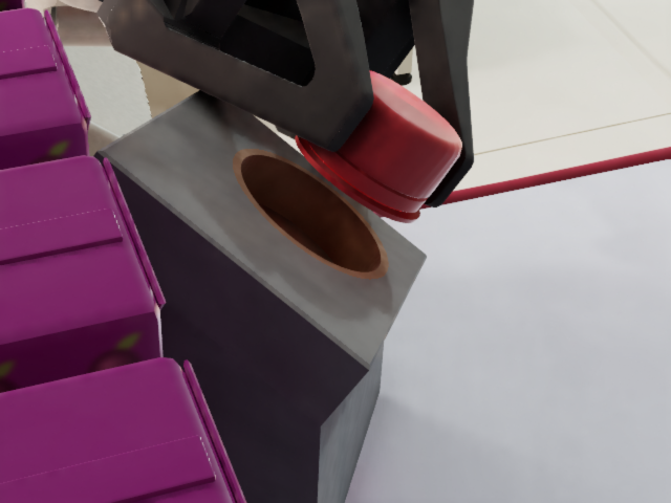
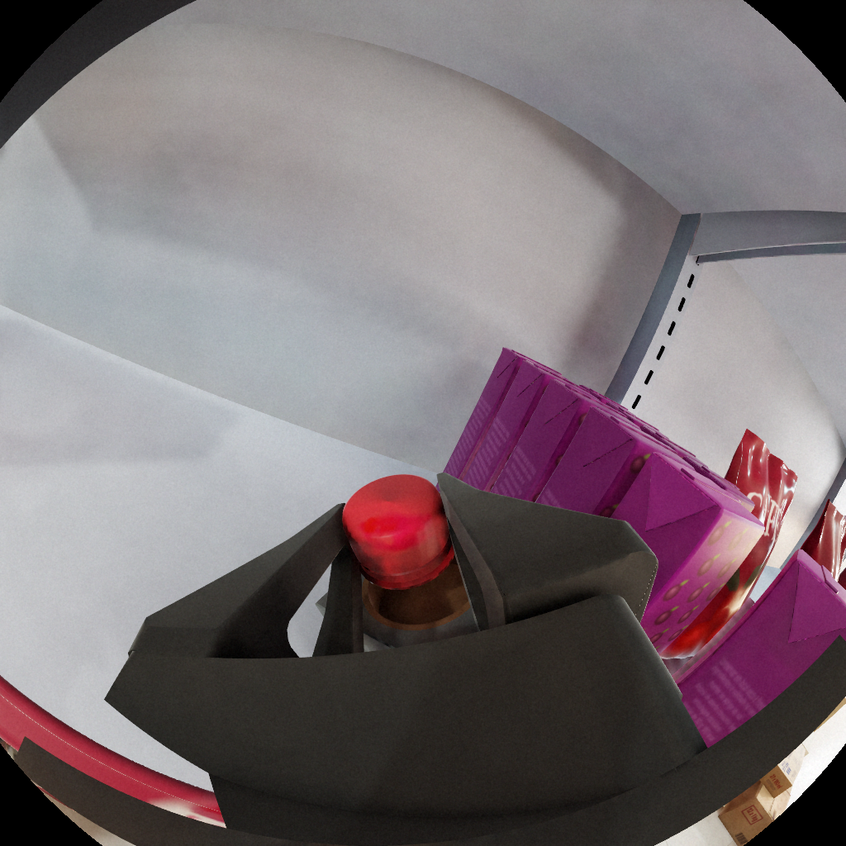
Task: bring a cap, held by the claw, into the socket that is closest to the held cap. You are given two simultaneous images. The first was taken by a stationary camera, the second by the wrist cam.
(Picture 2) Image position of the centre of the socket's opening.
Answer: x=422, y=578
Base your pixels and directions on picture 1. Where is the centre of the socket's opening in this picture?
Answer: x=312, y=212
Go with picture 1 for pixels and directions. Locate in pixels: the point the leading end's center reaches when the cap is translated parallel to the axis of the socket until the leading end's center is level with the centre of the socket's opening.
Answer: x=321, y=220
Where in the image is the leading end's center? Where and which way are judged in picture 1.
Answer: x=355, y=178
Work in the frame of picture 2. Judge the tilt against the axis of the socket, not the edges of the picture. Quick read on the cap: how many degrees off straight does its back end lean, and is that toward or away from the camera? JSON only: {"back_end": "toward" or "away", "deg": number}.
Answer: {"back_end": "toward", "deg": 4}
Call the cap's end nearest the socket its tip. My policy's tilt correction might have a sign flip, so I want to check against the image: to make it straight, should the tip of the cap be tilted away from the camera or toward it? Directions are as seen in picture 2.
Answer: The tip should be tilted toward the camera.
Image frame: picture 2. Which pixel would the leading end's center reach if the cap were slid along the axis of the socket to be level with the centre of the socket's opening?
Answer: x=416, y=576
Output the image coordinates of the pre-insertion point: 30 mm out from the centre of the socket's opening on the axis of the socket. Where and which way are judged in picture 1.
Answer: x=392, y=110
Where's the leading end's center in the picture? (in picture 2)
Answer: x=406, y=550
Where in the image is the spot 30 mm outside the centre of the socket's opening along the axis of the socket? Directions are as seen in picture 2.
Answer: x=398, y=510
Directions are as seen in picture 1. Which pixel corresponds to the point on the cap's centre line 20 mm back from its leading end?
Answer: x=407, y=106
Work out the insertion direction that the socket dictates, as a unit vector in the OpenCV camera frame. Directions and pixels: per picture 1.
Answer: [-0.59, 0.72, 0.36]
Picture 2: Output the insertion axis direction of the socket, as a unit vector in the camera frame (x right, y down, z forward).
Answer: [0.23, 0.90, 0.38]
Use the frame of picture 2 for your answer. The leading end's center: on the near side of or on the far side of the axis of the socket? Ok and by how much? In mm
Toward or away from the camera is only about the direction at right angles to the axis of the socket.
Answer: far side, 2.2 mm
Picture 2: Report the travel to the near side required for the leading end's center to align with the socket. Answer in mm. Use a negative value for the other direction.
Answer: +2.2
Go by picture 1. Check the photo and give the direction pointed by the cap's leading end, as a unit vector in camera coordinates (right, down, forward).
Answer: [-0.56, 0.77, 0.31]
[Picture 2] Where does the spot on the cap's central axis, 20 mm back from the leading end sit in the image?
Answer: x=389, y=504
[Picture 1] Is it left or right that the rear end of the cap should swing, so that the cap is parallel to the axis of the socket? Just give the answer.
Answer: right
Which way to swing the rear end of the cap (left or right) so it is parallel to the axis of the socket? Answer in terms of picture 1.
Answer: right
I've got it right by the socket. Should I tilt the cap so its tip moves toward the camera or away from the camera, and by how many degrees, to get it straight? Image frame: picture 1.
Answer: Tip away from the camera, 3°
